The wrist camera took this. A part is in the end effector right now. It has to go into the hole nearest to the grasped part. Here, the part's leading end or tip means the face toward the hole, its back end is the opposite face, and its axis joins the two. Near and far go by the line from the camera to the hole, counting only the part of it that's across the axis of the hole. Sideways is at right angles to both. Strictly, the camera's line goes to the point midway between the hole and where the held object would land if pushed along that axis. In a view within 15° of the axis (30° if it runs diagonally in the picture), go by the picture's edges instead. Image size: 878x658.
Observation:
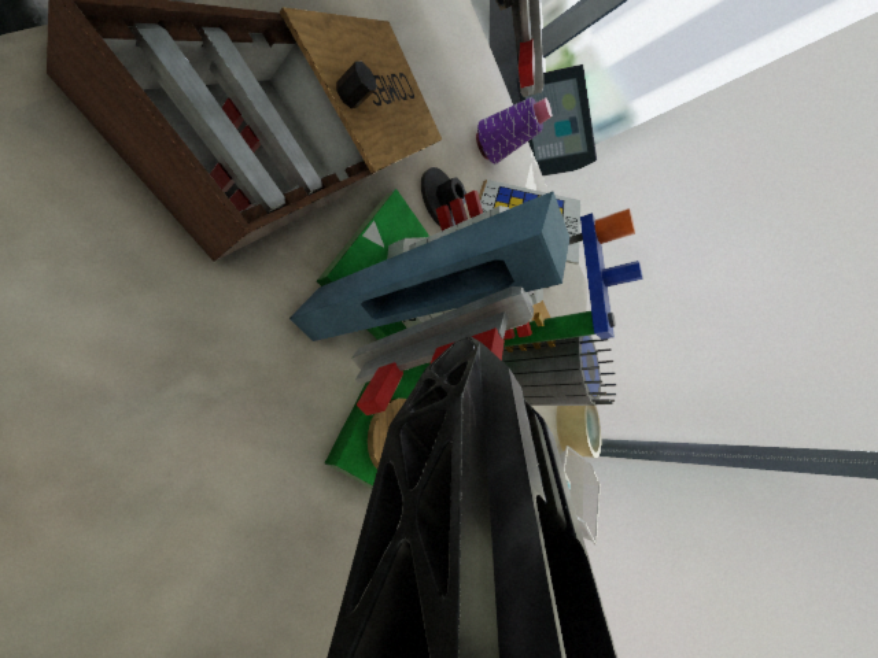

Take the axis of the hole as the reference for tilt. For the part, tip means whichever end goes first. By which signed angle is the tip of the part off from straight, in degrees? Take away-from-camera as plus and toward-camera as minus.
+11°
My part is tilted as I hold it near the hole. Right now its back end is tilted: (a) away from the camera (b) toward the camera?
b
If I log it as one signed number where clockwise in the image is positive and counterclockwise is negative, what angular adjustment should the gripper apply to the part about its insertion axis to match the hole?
3°
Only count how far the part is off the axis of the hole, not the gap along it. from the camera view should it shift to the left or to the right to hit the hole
to the left
